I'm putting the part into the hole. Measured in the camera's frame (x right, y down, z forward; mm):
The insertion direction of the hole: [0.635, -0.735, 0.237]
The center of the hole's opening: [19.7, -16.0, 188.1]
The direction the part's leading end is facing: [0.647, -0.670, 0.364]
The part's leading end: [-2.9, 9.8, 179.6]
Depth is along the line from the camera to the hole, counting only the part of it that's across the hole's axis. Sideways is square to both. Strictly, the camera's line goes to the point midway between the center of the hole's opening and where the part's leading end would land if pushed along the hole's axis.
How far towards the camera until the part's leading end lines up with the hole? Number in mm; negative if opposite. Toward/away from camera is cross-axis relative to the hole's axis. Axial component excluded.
-0.2
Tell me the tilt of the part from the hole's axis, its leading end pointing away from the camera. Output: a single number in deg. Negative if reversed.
8
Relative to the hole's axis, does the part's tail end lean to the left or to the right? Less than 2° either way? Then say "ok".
left
